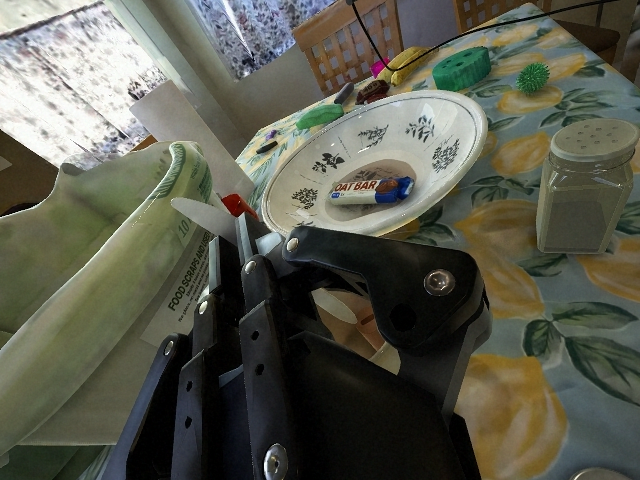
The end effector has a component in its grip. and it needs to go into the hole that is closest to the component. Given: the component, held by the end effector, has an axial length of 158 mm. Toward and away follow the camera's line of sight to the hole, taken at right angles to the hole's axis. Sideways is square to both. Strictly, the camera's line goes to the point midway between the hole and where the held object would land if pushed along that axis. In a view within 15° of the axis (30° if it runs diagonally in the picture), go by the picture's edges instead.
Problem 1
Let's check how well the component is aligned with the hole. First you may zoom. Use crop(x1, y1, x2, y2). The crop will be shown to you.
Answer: crop(310, 280, 410, 380)
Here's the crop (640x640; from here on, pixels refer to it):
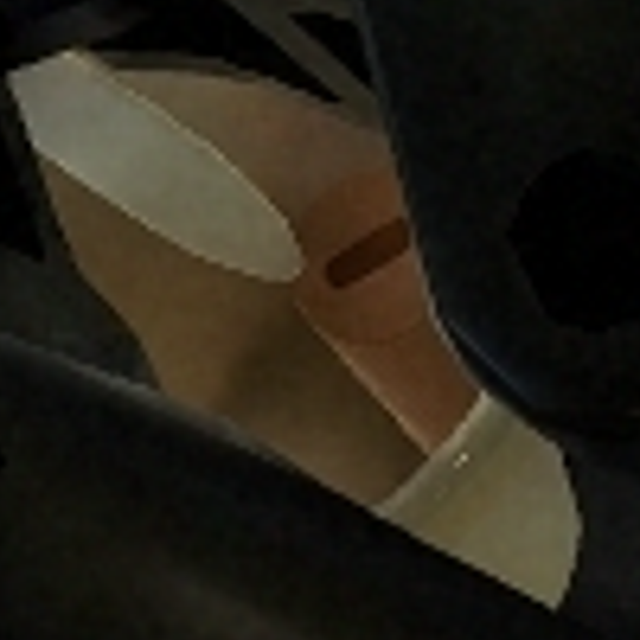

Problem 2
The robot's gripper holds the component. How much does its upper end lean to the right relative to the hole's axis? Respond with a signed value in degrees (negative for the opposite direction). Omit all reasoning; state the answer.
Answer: -8

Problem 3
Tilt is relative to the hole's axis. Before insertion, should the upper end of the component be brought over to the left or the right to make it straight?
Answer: right

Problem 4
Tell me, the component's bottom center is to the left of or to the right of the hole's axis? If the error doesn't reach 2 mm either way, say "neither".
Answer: Left
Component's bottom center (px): (296, 271)
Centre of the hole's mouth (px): (371, 252)
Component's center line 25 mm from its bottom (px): (190, 195)
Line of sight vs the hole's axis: 32 deg
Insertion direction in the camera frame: [0.46, 0.63, 0.62]
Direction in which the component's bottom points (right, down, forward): [0.58, 0.55, 0.59]
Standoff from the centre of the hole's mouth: 4 mm
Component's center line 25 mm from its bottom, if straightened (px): (216, 179)
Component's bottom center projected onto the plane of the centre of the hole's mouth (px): (309, 286)
